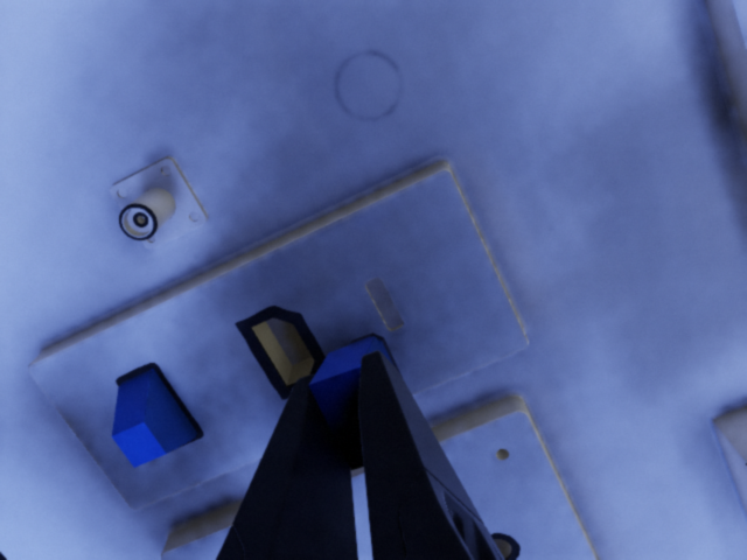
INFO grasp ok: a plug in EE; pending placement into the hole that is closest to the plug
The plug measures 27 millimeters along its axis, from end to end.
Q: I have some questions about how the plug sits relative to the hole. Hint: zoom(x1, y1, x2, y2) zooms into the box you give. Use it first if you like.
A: zoom(100, 100, 530, 530)
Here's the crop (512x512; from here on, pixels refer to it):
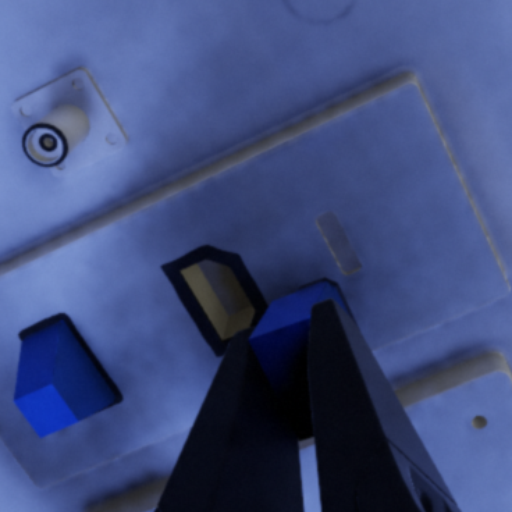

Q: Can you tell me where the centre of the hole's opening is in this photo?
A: (220, 299)

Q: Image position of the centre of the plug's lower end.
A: (333, 316)

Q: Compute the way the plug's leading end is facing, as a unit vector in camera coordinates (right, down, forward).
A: [0.20, -0.31, 0.93]

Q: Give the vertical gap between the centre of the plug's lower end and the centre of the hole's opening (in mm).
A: 4 mm

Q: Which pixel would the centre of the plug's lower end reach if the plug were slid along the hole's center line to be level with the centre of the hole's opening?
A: (333, 306)

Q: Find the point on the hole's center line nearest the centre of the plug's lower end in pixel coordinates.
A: (217, 309)

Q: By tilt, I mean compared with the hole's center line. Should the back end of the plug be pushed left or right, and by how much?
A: Right, 11°

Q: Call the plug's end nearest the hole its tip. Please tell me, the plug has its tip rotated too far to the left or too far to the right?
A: Too far to the right.

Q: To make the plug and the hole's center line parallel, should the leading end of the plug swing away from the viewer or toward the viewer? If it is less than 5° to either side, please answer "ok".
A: ok
